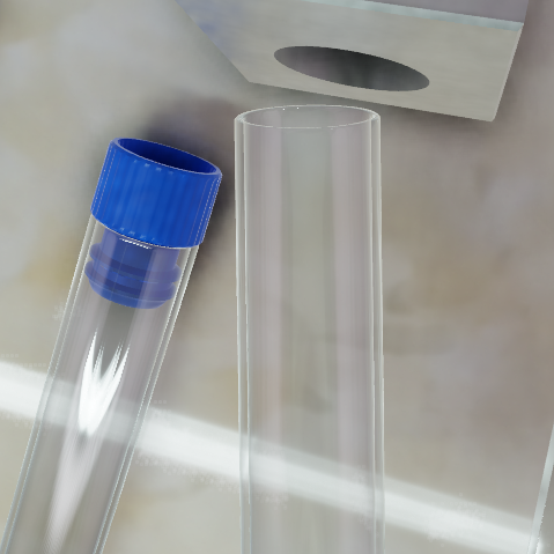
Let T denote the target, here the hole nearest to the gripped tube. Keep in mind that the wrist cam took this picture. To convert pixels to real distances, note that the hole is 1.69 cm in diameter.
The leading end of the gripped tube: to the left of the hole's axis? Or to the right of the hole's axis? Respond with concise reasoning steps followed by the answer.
Leading end at (306, 117), hole at (351, 70)
Gap along the axis ≈ 6.3 mm
Pushed straight in, it lands at (318, 58)
Its miss has a component of 33.8 px to the left
Scale that way ≈ 9.44 px/mm
Offset = 33.8 / 9.44 = 3.6 mm
Answer: left

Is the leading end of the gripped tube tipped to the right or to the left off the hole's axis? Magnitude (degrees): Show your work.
Leading end at (306, 117)
30 mm back along its center line: (310, 405)
If it were straight, that would be at (249, 399)
The difference has a component of 61.4 px to the right
At about 9.64 px/mm, that's 61.4 / 9.64 = 6.4 mm
Its rear end leans asin(6.4 / 30) = 12° that way, so its leading end points to the left
Answer: left, 12°

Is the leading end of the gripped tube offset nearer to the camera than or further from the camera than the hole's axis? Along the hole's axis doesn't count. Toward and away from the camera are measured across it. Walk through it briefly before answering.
Leading end at (306, 117), hole at (351, 70)
Gap along the axis ≈ 6.3 mm
Pushed straight in, it lands at (318, 58)
Its miss has a component of 4.8 px nearer to the camera
Scale that way ≈ 2.09 px/mm
Offset = 4.8 / 2.09 = 2.3 mm
Answer: nearer
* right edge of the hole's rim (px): (428, 85)
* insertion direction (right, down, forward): [0.20, -0.98, 0.02]
